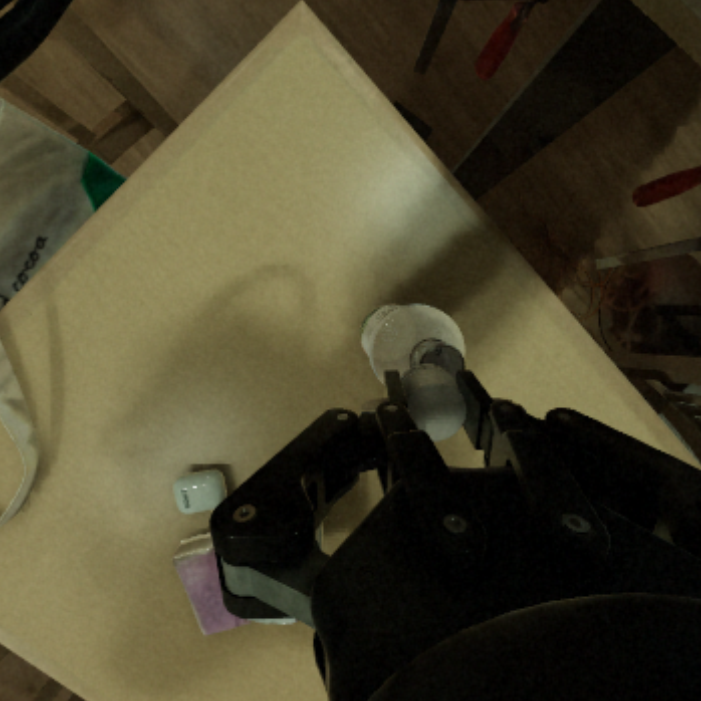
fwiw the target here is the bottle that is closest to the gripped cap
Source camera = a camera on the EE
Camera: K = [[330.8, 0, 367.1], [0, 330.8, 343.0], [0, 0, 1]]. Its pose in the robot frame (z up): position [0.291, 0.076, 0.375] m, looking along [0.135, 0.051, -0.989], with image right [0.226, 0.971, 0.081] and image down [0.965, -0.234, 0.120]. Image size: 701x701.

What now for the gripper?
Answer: Tilt the gripped cap's back end 4 deg right and 7 deg toward the top of the picture, pivoting on its leading end. Move the gripped cap 10.0 mm right and 12.6 mm toward the top of the picture. Then slide it straight on.

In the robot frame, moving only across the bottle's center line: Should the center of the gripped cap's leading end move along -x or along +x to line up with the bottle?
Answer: -x

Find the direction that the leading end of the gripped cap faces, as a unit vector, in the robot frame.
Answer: [-0.11, 0.10, -0.99]

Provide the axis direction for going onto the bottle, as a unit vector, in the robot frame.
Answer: [0.00, 0.00, -1.00]

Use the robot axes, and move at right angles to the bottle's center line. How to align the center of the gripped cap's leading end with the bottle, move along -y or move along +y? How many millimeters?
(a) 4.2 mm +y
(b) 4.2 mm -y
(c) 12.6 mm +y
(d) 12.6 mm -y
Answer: c

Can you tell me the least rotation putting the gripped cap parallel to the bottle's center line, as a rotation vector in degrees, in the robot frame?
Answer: [-6, -6, 0]

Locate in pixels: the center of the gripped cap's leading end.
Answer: (425, 393)

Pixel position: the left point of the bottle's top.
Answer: (418, 367)

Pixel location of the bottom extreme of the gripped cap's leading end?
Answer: (424, 421)

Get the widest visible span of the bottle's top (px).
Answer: 47

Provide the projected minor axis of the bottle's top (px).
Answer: 45

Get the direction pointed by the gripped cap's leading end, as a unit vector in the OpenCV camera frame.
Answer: [-0.01, -0.25, 0.97]

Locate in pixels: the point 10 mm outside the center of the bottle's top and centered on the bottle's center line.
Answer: (448, 371)

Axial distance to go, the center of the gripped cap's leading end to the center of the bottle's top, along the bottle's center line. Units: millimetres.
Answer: Hard to tell from this far: probably 0 to 19 mm. A closer look would settle it.

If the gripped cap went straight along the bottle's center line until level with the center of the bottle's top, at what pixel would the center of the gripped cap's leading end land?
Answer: (423, 391)

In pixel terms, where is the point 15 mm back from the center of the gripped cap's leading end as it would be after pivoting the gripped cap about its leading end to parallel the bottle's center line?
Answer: (433, 401)
